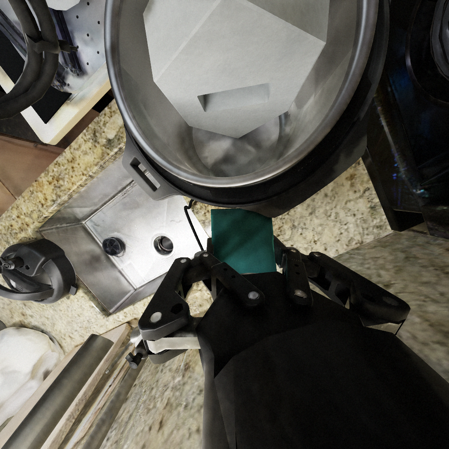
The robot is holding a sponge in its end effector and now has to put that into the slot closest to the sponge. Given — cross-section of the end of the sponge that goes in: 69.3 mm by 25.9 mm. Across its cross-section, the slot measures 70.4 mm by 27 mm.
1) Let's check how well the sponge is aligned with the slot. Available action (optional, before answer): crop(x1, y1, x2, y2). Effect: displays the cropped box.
crop(120, 0, 390, 270)
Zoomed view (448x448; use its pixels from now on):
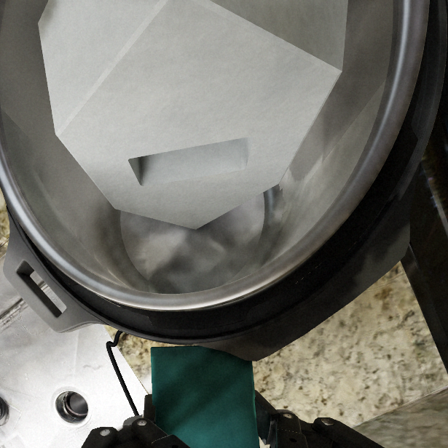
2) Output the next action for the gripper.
Tilt the sponge's rear end 17.8° to the far side, pivoting on its leading end. Twist it 10.8° counterclockwise, as seen from its rear end. Then push it straight in.
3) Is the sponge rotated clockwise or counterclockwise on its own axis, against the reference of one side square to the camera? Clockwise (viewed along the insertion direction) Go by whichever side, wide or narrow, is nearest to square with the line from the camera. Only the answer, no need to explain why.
clockwise
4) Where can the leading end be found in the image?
[198, 347]
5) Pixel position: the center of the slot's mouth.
[189, 164]
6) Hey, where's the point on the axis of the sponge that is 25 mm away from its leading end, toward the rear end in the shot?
[200, 382]
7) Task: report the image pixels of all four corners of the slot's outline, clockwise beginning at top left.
[127, 159], [255, 134], [245, 169], [140, 187]
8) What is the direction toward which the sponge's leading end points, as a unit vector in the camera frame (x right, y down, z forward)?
[-0.05, -0.99, 0.08]
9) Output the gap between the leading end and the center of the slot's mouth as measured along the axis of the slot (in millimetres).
113
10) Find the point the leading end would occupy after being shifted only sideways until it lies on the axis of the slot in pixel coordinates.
[198, 348]
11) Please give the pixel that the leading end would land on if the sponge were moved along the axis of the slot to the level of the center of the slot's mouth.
[190, 164]
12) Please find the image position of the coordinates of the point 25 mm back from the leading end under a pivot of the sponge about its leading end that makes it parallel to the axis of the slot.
[199, 380]
